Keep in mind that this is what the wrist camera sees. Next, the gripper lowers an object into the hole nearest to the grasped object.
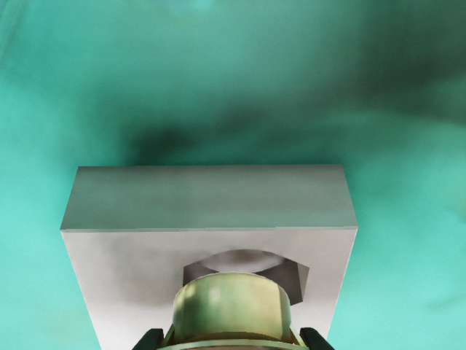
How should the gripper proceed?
Swing the object's tail end 5° toward the viewer, pivoting on its leading end. Move the object 3 mm to the right and 2 mm away from the viewer. Then guide it straight in.
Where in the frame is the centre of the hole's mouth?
(243, 286)
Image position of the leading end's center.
(231, 295)
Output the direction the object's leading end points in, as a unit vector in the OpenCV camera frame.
[-0.02, -0.75, 0.66]
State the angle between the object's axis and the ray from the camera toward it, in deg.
62°
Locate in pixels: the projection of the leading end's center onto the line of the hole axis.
(243, 300)
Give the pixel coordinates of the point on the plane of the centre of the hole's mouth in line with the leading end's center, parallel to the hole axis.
(230, 281)
